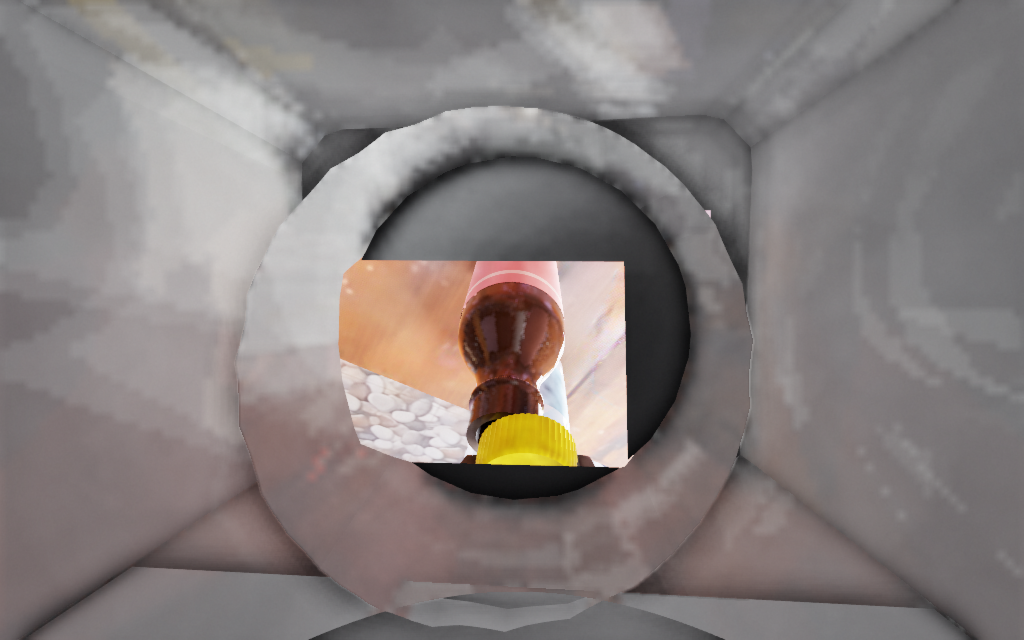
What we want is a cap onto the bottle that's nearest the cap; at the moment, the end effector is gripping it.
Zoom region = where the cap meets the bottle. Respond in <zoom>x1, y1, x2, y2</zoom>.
<zoom>380, 300, 590, 510</zoom>
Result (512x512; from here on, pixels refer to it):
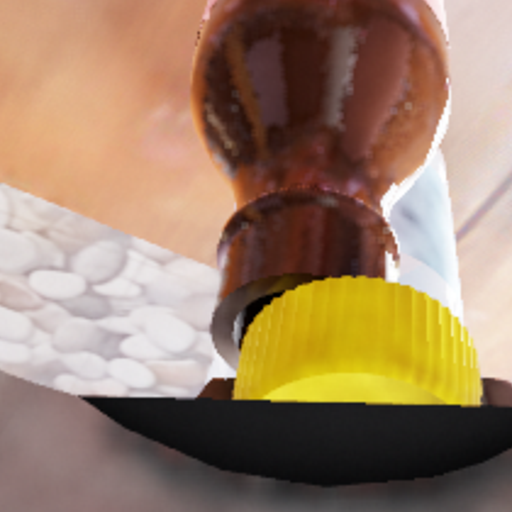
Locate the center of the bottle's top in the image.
(302,337)
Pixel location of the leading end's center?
(358,365)
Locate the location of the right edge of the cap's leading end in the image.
(478,373)
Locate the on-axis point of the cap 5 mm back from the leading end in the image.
(357,396)
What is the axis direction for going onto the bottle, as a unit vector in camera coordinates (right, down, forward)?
[0.04, -0.56, 0.83]
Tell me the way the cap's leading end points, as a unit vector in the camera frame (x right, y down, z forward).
[0.06, -0.47, 0.88]
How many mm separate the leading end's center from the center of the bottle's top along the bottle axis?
4 mm
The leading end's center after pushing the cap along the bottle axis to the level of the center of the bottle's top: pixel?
(359,337)
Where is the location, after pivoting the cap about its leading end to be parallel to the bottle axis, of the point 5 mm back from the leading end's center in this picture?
(358,399)
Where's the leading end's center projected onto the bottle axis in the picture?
(300,364)
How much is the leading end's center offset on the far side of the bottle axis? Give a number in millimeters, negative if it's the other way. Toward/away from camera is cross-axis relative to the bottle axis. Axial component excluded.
0
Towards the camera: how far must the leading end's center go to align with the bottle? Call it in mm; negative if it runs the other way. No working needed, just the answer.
0
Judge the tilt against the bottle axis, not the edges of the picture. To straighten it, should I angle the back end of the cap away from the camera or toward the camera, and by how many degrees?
Away from the camera, 6 degrees
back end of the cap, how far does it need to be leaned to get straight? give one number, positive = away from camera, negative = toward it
+6°
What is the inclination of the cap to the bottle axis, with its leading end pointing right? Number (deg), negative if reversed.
1
